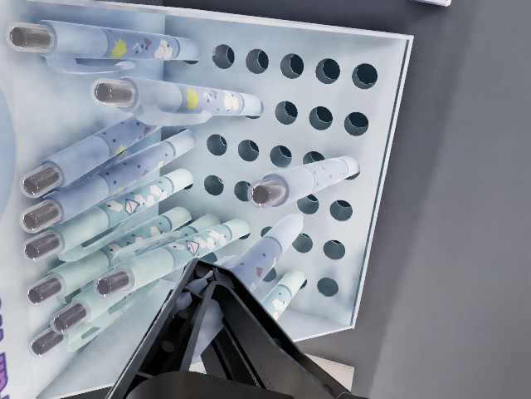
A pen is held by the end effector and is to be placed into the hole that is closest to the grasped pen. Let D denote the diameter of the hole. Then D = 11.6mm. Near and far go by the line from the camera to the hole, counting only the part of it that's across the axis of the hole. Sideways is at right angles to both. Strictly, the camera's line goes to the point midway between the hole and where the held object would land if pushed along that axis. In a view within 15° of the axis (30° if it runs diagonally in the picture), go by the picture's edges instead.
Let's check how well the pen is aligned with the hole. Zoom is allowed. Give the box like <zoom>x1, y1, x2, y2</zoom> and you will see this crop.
<zoom>260, 160, 360, 260</zoom>
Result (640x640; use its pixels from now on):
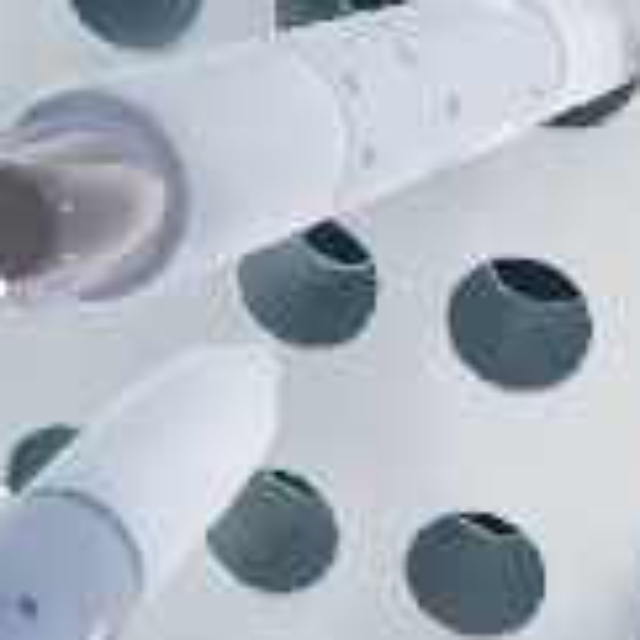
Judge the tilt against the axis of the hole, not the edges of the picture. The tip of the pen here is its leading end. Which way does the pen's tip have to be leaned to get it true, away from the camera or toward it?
Toward
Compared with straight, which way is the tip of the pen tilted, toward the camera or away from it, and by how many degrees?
Away from the camera, 5°
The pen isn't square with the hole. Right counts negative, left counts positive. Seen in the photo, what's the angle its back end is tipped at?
5°
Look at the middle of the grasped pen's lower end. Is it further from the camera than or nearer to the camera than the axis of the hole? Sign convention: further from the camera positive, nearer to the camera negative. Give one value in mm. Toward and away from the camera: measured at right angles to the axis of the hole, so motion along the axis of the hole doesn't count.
-0.4
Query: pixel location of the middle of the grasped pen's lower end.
(260, 360)
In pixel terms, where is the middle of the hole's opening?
(306, 284)
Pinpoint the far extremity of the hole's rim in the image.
(273, 343)
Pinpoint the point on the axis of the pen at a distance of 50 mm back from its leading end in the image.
(61, 568)
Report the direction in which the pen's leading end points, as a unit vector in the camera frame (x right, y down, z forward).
[0.31, -0.22, 0.93]
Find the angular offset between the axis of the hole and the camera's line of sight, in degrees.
23°
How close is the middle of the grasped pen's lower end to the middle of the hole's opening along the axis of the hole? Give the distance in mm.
17.9 mm
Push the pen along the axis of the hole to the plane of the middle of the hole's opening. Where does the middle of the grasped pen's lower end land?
(305, 279)
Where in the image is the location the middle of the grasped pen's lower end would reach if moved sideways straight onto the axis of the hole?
(261, 366)
